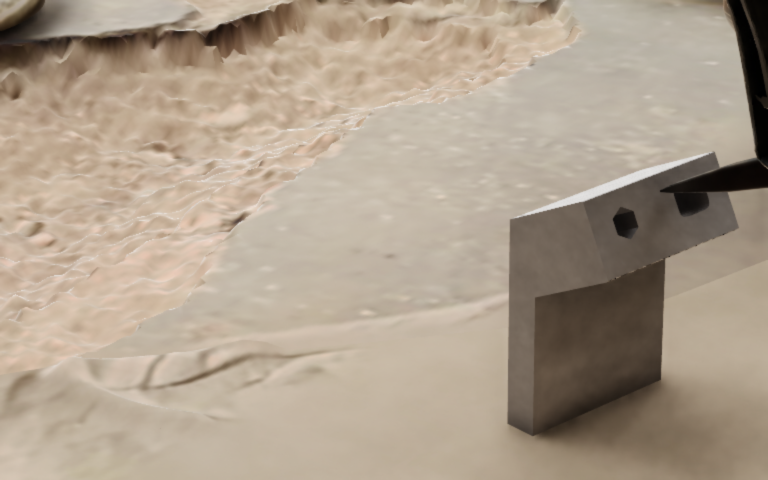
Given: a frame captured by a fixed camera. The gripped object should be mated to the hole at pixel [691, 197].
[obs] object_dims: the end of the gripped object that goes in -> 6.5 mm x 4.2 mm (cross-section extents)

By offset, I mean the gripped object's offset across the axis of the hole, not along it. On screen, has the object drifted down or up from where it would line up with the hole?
Up
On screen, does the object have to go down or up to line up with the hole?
Down
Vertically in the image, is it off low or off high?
High
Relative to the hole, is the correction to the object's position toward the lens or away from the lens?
Away from the lens
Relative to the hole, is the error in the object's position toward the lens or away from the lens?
Toward the lens
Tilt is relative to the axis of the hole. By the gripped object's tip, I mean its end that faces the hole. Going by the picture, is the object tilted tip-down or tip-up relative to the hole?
tip-up
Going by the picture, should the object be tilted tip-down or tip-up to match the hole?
tip-down
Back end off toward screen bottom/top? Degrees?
Toward screen bottom, 2.8°
